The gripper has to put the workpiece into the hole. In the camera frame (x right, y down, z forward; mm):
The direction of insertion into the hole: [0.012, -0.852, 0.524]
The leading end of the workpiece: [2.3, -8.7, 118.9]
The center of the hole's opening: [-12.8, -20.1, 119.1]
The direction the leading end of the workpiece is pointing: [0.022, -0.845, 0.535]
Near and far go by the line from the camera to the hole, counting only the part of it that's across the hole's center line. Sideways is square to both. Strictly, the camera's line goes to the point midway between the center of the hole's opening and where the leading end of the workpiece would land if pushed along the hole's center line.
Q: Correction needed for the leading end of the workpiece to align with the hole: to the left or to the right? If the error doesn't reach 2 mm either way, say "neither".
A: left
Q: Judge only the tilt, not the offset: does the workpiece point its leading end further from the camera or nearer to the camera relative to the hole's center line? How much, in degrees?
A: 1° further
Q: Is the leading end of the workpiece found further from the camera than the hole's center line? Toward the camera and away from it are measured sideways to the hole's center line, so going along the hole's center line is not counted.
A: yes
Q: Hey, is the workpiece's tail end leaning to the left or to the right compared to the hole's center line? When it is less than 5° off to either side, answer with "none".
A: none
